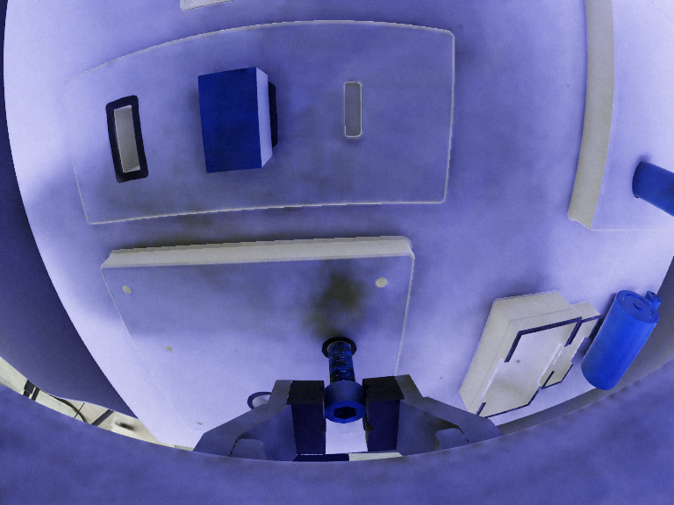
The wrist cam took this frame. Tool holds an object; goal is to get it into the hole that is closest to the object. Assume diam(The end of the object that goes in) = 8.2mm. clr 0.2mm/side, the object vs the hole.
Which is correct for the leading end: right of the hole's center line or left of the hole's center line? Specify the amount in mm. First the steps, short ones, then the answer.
Leading end at (339, 348), hole at (339, 349)
Gap along the axis ≈ 1.6 mm
Pushed straight in, it lands at (339, 345)
Its miss has a component of 0.4 px right
Scale that way ≈ 2.72 px/mm
Offset = 0.4 / 2.72 = 0.1 mm
So: right, 0.1 mm
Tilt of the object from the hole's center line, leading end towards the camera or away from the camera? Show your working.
If it were straight, the object would be seen about 47° from end-on
It's seen about 44° from end-on
Its tail end leans 47 - 44 = 3° towards the camera, so its leading end points away from the camera
So: away
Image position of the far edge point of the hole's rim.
(339, 356)
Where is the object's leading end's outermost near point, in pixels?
(338, 340)
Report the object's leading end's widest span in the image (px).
23 px
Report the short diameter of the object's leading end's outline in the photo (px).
16 px
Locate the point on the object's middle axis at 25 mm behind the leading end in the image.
(344, 404)
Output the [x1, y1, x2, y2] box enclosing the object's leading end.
[327, 340, 350, 356]
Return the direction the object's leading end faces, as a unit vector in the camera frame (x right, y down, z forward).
[-0.05, -0.43, 0.90]
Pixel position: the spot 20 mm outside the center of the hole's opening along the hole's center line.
(343, 392)
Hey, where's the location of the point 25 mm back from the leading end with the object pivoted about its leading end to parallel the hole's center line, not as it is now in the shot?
(345, 406)
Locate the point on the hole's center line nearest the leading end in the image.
(339, 352)
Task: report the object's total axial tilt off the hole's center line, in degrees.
2°
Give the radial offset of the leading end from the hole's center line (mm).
1.8 mm
